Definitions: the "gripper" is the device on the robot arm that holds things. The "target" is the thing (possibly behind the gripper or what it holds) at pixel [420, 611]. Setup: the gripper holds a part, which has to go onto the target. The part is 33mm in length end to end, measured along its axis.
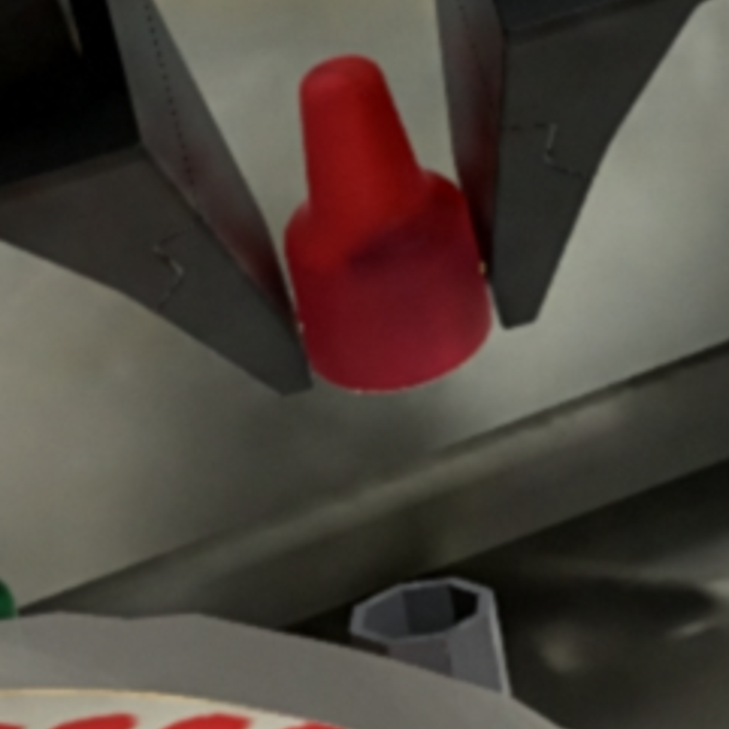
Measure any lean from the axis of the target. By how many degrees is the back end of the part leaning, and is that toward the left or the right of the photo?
5°, toward the left.
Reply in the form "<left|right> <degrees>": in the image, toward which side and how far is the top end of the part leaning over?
left 5
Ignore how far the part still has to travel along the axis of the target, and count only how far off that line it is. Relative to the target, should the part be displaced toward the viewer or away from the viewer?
Away from the viewer
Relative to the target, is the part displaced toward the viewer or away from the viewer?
Toward the viewer
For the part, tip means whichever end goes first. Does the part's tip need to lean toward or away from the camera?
It needs to lean toward the camera.
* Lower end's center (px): [403, 344]
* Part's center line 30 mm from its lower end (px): [334, 103]
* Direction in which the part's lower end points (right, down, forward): [0.26, 0.79, 0.56]
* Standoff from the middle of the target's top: 35 mm
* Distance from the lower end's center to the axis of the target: 8 mm
